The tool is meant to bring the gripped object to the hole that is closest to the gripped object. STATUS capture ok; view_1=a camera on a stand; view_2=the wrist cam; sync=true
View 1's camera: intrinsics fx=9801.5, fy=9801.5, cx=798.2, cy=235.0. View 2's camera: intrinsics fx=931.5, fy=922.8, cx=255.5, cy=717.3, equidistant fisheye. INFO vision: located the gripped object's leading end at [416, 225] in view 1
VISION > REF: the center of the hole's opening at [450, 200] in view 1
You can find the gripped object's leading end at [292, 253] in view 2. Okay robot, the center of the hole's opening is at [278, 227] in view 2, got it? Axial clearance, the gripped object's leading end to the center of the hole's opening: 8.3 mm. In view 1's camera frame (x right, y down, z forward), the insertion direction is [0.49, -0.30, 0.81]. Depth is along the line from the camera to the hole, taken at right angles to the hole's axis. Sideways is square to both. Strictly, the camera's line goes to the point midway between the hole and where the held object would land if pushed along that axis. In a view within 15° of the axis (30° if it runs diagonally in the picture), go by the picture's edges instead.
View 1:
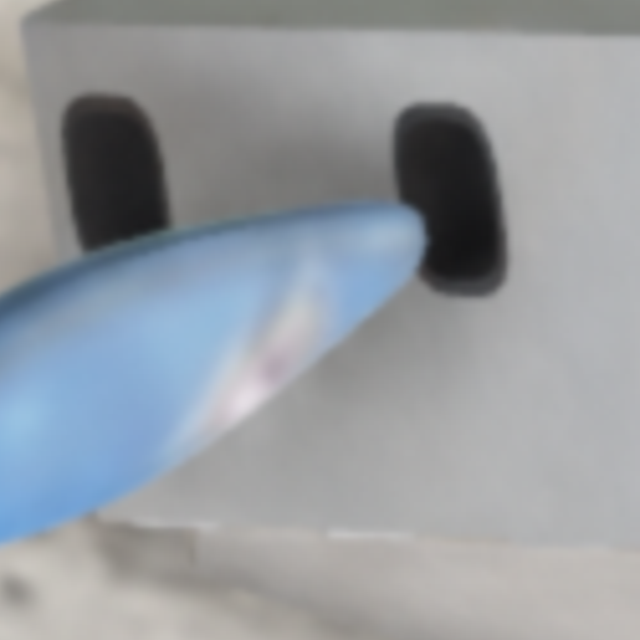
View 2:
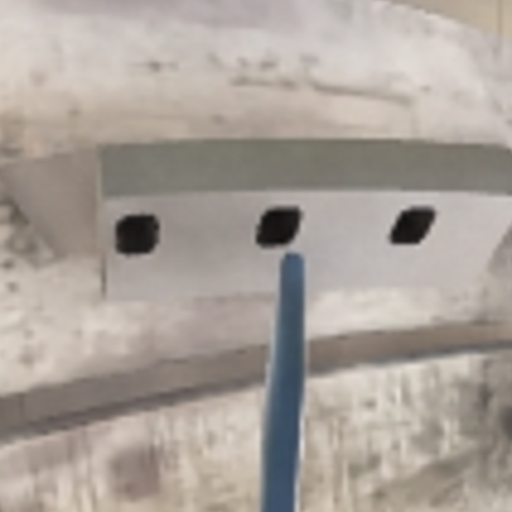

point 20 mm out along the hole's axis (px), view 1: [321, 274]
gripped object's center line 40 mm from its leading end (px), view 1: [72, 389]
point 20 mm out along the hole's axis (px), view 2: [292, 294]
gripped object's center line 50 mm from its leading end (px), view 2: [281, 442]
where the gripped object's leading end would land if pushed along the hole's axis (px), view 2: [286, 226]
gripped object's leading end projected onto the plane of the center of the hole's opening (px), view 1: [468, 195]
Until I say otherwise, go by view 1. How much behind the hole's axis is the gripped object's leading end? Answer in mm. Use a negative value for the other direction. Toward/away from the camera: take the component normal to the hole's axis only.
-1.9
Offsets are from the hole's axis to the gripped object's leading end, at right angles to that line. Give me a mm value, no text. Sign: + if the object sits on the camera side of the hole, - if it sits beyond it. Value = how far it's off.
1.9
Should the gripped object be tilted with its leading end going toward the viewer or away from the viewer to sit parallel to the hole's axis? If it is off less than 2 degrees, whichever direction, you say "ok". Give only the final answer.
away
